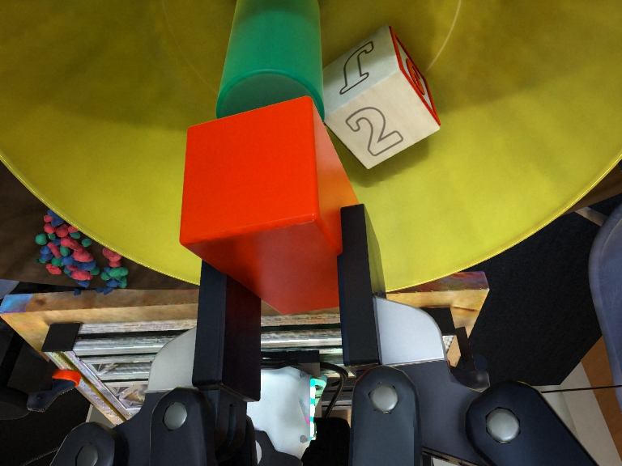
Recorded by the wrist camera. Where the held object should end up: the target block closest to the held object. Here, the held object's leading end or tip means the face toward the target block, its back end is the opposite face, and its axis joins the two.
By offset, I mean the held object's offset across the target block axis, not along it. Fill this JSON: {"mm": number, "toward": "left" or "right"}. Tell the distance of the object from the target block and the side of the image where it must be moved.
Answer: {"mm": 5.9, "toward": "left"}
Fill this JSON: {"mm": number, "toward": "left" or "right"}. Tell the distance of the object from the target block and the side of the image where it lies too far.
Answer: {"mm": 5.9, "toward": "right"}
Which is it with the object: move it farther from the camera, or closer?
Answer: Move it closer to the camera, 11.6 mm.
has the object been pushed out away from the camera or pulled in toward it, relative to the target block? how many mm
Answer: pushed out away from the camera, 11.6 mm
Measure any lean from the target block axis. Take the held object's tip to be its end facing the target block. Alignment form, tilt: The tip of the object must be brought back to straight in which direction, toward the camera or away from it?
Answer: The tip must be brought back 15° away from the camera.
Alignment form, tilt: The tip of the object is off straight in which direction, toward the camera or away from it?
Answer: The tip is off straight by 15° toward the camera.
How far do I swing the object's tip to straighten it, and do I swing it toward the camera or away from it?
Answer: 15°, away from the camera
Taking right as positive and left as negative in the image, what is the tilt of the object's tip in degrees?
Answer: -3°
